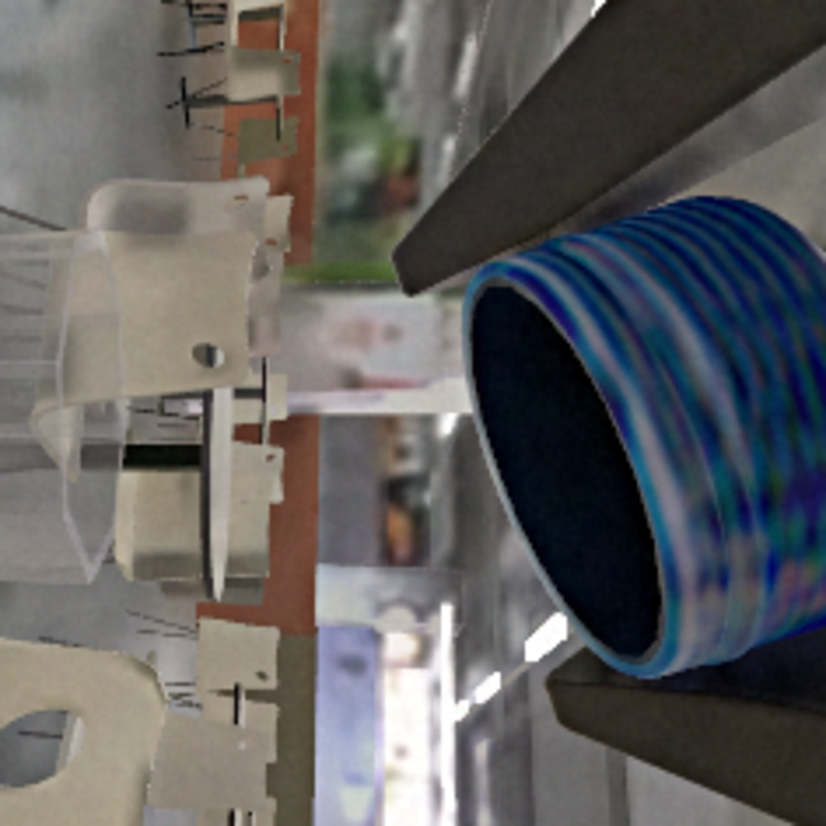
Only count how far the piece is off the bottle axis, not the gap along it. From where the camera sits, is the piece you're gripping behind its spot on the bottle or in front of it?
Behind

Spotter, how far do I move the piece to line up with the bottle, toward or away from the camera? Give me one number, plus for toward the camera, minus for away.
+7.0 mm

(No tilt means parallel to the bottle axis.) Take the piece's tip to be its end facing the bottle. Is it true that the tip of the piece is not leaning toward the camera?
No

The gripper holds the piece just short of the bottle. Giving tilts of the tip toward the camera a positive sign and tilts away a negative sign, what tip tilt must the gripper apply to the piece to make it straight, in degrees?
-6°

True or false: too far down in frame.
True

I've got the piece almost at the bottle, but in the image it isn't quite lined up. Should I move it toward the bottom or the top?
top

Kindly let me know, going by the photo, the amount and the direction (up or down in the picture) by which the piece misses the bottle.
Down, 4.9 mm

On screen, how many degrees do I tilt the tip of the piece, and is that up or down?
20°, up

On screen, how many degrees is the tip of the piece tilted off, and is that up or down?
20°, down
